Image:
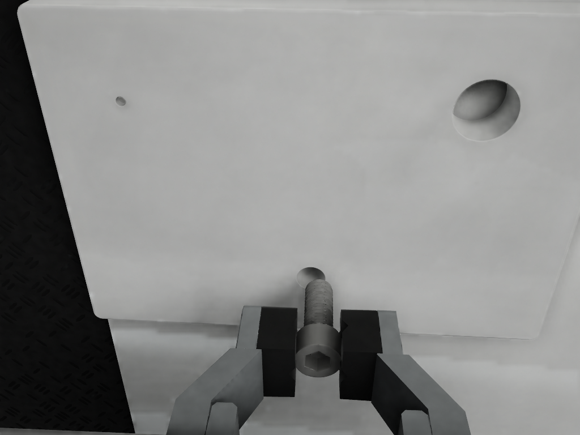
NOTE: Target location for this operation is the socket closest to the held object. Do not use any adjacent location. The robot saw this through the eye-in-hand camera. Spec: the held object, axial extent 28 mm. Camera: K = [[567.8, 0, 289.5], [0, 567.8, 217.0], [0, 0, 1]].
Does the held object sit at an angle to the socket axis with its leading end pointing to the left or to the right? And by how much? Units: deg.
left, 1.0°
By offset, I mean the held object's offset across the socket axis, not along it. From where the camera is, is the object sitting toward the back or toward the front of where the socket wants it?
front
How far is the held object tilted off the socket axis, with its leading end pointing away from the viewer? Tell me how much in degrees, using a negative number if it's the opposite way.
-1.2
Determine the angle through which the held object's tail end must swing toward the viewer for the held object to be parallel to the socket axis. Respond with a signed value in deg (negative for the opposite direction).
1.2
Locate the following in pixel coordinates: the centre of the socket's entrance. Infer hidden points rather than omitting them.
(310, 278)
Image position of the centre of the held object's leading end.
(319, 289)
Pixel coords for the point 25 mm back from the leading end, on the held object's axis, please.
(318, 352)
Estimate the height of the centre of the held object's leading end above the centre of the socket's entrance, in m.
0.0088 m
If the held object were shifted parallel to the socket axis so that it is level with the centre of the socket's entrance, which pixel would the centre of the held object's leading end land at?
(319, 271)
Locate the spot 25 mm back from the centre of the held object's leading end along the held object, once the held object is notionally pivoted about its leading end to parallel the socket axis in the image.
(316, 351)
